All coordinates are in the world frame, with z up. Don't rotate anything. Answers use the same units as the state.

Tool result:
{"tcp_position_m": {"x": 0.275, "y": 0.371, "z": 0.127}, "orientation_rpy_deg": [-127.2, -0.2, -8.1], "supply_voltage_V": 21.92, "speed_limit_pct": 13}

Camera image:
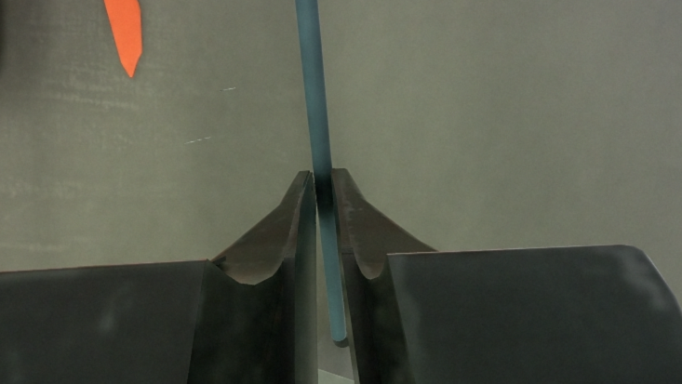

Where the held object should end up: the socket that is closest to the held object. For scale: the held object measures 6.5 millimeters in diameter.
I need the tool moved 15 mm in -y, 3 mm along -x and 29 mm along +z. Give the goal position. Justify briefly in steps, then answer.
Now at {"x": 0.275, "y": 0.371, "z": 0.127}
Move by {"x": -0.003, "y": -0.015, "z": 0.029}
x: 0.275 - 0.003 = 0.272
y: 0.371 - 0.015 = 0.356
z: 0.127 + 0.029 = 0.156
Final answer: {"x": 0.272, "y": 0.356, "z": 0.156}
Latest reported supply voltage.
21.92 V
